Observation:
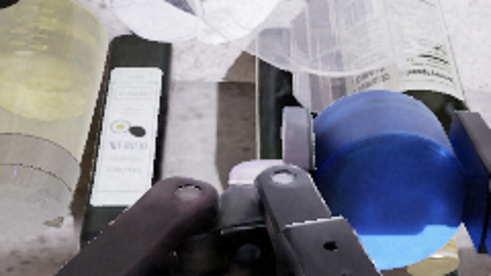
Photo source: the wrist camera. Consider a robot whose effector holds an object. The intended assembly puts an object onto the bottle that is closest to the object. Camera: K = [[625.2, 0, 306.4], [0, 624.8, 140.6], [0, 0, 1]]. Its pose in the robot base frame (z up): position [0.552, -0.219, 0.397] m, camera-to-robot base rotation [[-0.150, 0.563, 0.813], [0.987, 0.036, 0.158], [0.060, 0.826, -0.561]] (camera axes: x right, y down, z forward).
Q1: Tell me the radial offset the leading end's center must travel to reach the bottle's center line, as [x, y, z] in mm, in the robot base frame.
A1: [1.9, -3.5, 0.0]

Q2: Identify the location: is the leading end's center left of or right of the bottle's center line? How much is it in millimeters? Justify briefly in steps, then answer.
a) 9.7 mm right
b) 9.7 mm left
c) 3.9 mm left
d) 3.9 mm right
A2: Leading end at (372, 154), bottle at (349, 84)
Gap along the axis ≈ 27.3 mm
Pushed straight on, it lands at (362, 80)
Its miss has a component of 12.6 px right
Scale that way ≈ 3.21 px/mm
Offset = 12.6 / 3.21 = 3.9 mm
=> d

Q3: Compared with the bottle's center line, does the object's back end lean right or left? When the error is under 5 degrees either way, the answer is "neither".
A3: neither

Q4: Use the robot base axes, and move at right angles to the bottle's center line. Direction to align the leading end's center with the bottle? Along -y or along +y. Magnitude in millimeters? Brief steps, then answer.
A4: Move right ≈ -3.9 mm, along [-0.30, 0.96, 0.00]
Move farther from the camera ≈ 0.8 mm, along [0.96, 0.30, 0.00]
y: -3.9 × 0.96 + 0.8 × 0.3 = -3.5 mm
=> 3.5 mm -y

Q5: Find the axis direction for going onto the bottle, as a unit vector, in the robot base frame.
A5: [0.00, 0.00, -1.00]

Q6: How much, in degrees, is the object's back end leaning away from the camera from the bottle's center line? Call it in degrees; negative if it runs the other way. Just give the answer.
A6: -26

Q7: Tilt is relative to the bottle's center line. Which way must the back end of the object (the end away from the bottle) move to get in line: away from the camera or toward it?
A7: Away from the camera

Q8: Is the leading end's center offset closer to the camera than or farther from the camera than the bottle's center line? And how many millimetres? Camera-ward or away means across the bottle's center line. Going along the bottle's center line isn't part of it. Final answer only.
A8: 0.8 mm closer
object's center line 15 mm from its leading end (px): (379, 182)
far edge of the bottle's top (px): (354, 118)
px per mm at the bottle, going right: 3.2
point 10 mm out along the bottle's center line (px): (353, 109)
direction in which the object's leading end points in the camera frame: [-0.04, -0.50, 0.87]
